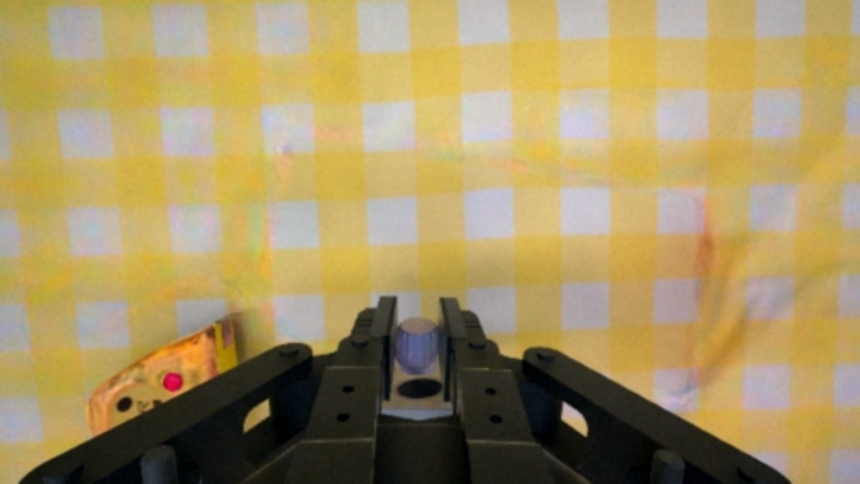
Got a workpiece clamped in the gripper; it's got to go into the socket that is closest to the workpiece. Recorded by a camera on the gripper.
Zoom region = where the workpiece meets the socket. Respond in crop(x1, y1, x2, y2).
crop(350, 240, 520, 410)
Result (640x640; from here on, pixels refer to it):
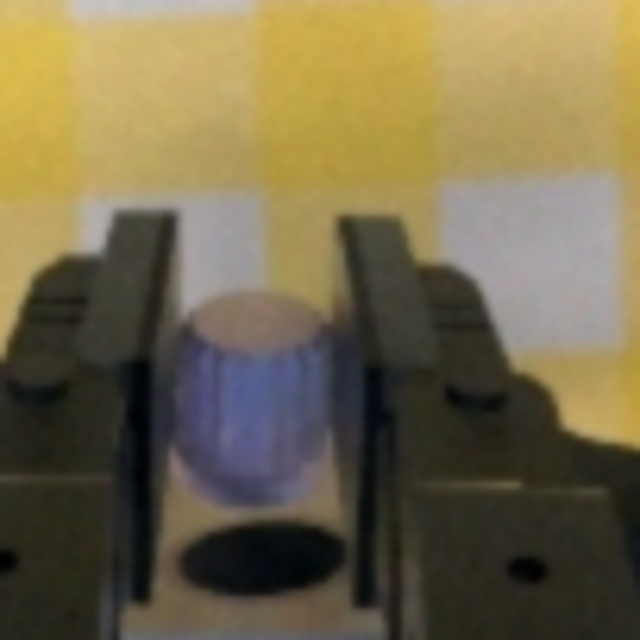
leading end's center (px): x=253, y=461
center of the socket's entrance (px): x=264, y=556
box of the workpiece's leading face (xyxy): [172, 416, 334, 510]
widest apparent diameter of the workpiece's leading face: 162 px
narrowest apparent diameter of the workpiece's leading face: 93 px
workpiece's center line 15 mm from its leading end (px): x=256, y=332
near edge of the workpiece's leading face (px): x=254, y=510
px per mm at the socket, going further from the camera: 4.1
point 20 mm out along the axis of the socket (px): x=252, y=366
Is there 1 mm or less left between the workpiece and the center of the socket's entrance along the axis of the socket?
no
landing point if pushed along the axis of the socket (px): x=258, y=546
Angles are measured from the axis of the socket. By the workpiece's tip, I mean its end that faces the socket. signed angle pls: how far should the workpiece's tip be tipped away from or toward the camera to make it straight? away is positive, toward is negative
-12.8°
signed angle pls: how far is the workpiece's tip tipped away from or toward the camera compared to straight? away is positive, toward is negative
+12.8°
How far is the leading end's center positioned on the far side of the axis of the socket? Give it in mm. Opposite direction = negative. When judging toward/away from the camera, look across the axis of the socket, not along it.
+3
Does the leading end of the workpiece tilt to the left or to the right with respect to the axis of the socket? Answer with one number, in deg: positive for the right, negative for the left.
-4.2
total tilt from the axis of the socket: 13.5°
